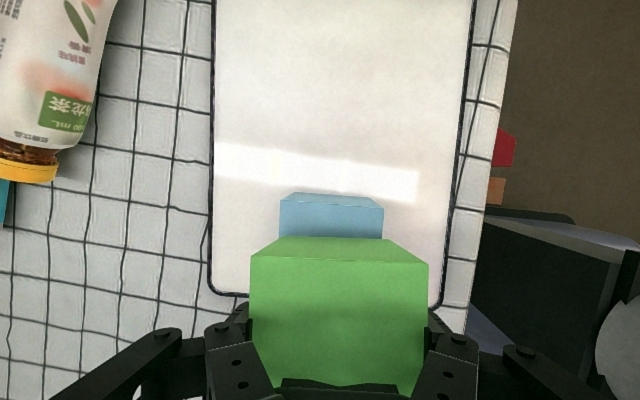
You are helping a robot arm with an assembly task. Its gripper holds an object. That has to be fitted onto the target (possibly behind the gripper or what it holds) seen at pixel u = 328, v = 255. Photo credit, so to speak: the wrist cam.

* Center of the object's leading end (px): [334, 289]
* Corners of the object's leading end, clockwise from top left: [282, 235], [390, 238], [387, 346], [279, 340]
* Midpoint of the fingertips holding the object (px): [335, 314]
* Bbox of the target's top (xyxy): [273, 198, 386, 309]
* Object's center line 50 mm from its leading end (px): [335, 324]
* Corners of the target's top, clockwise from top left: [279, 198], [386, 207], [375, 309], [273, 300]
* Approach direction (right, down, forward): [0.04, -0.11, 0.99]
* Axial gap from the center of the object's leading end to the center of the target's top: 0.0053 m
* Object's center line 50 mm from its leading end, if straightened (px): [336, 336]
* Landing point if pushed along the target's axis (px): [334, 286]
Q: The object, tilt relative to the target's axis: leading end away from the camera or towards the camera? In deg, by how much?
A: Away, 7.1°
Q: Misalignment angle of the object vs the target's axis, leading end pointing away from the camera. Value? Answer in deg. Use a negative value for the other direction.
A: 7.1
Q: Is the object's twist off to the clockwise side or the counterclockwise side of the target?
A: counterclockwise
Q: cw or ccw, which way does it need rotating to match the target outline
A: cw
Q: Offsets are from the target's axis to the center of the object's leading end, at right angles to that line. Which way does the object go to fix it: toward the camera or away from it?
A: Toward the camera, 22.0 mm.
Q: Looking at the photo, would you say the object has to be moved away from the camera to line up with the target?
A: No
